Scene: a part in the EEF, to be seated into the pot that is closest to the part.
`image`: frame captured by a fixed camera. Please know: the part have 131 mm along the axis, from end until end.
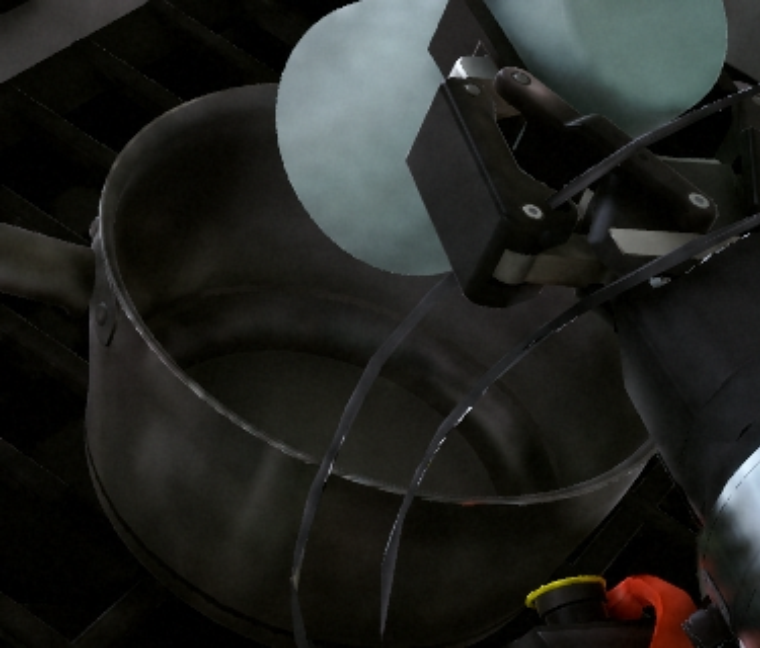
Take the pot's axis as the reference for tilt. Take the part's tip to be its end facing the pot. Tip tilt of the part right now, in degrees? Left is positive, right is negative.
+23°
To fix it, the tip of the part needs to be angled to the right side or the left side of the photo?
It needs to be angled to the right side.
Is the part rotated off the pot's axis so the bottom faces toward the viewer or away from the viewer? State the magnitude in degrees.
28° away
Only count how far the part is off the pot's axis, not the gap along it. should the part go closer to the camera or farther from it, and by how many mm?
closer to the camera, 27 mm
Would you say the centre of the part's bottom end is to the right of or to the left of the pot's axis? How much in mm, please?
17 mm left
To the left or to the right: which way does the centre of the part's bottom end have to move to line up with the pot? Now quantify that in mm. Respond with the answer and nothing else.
17 mm right
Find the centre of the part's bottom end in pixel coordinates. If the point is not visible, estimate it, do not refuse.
(402, 138)
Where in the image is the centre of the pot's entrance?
(405, 274)
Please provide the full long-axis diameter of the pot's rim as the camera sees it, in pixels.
599
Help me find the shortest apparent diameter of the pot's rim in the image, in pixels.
366
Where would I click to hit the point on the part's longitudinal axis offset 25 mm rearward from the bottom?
(443, 117)
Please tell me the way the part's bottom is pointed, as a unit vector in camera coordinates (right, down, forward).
[-0.55, 0.19, 0.81]
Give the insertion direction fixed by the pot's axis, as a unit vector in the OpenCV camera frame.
[-0.33, 0.72, 0.61]
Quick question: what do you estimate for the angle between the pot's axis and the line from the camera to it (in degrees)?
52
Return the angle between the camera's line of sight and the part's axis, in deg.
35
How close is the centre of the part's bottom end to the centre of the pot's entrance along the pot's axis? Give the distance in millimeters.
29 mm
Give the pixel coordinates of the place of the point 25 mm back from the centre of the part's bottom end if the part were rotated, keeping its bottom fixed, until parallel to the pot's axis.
(426, 75)
